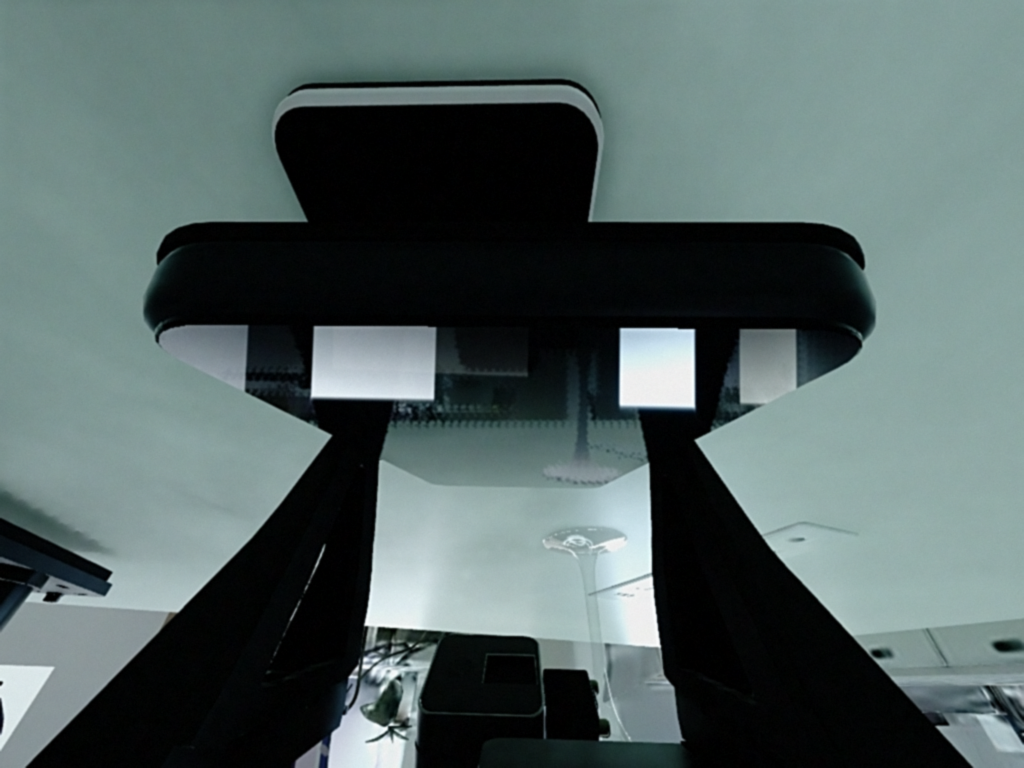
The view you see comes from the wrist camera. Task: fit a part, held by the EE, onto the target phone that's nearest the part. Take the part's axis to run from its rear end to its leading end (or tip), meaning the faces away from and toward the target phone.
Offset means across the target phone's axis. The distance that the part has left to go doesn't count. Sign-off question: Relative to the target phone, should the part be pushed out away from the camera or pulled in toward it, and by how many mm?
Out away from the camera, 6.2 mm
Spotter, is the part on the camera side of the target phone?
Yes
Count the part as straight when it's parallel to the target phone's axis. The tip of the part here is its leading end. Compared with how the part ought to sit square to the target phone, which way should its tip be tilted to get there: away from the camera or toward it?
Away from the camera
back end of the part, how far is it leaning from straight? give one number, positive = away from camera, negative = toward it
+18.8°
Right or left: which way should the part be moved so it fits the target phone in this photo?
left
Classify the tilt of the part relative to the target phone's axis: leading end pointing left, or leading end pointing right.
Left
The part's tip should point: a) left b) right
b
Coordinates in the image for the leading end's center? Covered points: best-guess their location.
(513, 423)
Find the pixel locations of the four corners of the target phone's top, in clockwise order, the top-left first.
(253, 106), (607, 100), (553, 468), (417, 467)
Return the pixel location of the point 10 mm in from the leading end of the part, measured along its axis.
(512, 457)
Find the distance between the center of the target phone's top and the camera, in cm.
12.9 cm
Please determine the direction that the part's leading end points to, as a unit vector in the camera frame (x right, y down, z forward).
[0.02, -0.93, 0.36]
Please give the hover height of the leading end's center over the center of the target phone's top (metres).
0.0265 m
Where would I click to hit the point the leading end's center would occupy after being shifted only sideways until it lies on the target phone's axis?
(461, 431)
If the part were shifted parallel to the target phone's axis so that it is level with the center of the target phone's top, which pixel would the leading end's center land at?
(514, 358)
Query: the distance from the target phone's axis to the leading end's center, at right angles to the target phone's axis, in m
0.0165 m
